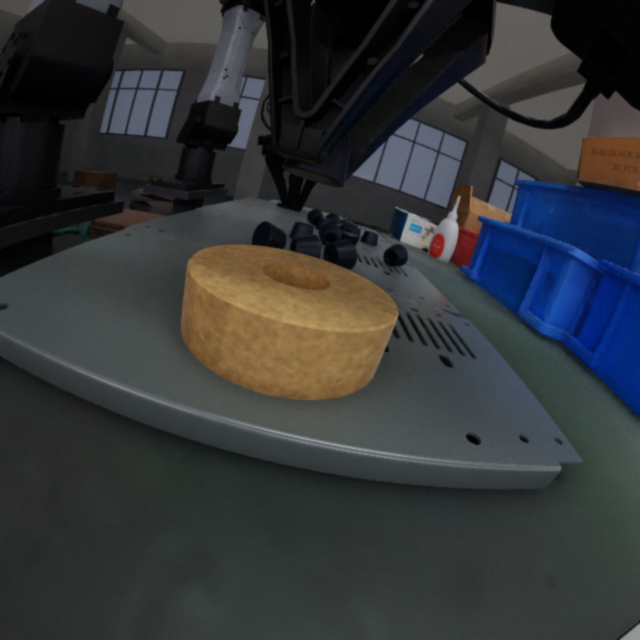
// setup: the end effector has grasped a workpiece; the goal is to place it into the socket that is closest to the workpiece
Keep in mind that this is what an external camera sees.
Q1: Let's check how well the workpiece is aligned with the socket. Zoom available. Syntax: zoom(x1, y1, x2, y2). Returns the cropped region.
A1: zoom(170, 130, 370, 330)
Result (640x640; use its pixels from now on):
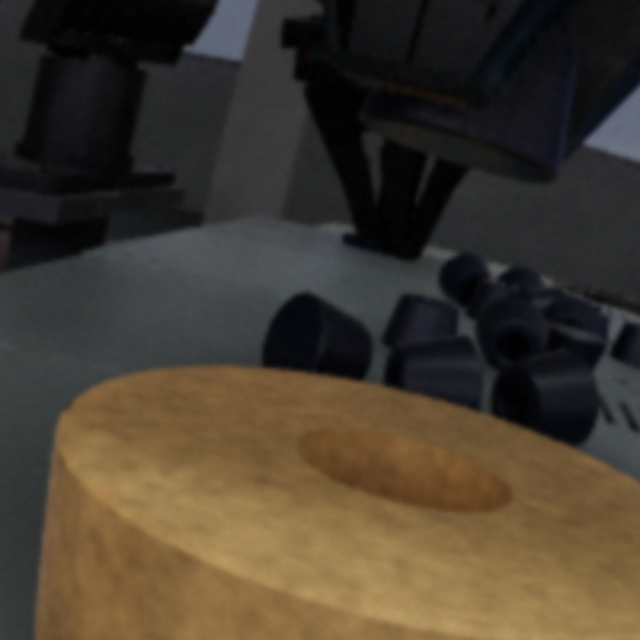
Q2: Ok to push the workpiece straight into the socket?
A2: Not yet. Swing the workpiece's upper end 3 degrees left and 7 degrees towards the camera, pivoting on its bottom. Shift the workpiece 3 mm right and 6 mm towards the camera. Then push it straight in.
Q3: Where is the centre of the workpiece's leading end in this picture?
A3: (457, 151)
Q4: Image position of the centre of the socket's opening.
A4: (404, 467)
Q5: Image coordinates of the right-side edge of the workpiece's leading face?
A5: (556, 184)
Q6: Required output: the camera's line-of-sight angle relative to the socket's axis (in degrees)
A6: 73 degrees
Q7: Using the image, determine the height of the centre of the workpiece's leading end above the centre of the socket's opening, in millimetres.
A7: 28 mm
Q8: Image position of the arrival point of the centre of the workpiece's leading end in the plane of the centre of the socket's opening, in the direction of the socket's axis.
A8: (379, 440)
